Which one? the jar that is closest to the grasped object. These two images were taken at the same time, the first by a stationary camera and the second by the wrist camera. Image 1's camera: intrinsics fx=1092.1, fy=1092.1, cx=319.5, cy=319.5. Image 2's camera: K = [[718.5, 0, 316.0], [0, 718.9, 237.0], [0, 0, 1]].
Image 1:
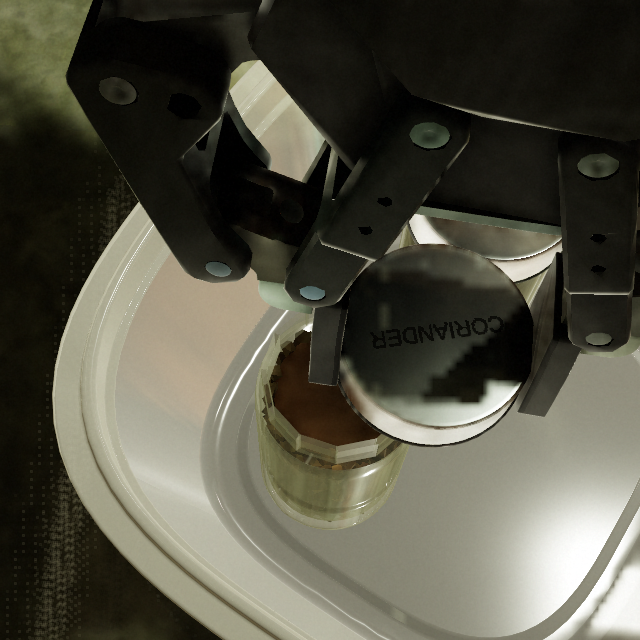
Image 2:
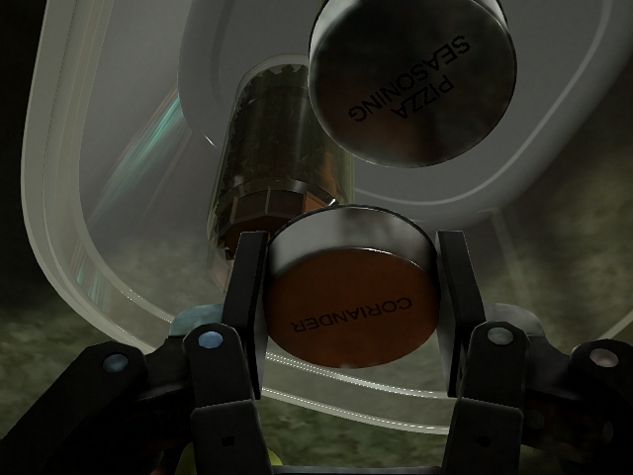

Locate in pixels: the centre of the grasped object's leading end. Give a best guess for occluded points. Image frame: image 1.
[428, 353]
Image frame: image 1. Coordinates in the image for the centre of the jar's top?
[341, 373]
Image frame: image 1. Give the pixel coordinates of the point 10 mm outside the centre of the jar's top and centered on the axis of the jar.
[343, 358]
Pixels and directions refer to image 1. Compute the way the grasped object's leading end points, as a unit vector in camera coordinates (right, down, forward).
[-0.03, 0.36, 0.93]
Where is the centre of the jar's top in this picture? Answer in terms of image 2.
[276, 266]
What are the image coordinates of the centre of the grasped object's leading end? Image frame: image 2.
[349, 270]
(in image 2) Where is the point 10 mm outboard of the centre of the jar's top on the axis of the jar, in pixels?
[273, 293]
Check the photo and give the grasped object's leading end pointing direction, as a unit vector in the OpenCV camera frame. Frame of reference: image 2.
[0.02, -0.67, 0.74]
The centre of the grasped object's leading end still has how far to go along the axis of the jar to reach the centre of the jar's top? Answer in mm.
6.9 mm
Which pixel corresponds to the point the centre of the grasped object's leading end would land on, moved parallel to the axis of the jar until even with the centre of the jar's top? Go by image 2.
[349, 252]
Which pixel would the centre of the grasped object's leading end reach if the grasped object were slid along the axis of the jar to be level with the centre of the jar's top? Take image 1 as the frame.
[424, 364]
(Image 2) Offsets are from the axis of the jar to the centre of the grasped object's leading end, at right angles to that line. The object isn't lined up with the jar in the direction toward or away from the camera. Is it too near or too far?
Too near
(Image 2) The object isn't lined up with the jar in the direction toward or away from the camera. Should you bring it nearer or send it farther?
Farther
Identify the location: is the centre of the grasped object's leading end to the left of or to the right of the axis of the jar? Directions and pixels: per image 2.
right
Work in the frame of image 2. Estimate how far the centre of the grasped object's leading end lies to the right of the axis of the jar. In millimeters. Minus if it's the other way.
18.8
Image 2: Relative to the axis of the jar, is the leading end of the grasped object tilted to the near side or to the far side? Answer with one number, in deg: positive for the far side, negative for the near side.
-1
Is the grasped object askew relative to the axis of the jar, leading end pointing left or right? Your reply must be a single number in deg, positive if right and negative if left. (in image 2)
-1
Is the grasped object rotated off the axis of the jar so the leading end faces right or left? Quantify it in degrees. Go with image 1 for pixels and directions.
left, 1°
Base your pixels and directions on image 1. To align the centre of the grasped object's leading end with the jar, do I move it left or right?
left
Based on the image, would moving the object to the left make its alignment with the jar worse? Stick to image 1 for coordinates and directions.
No
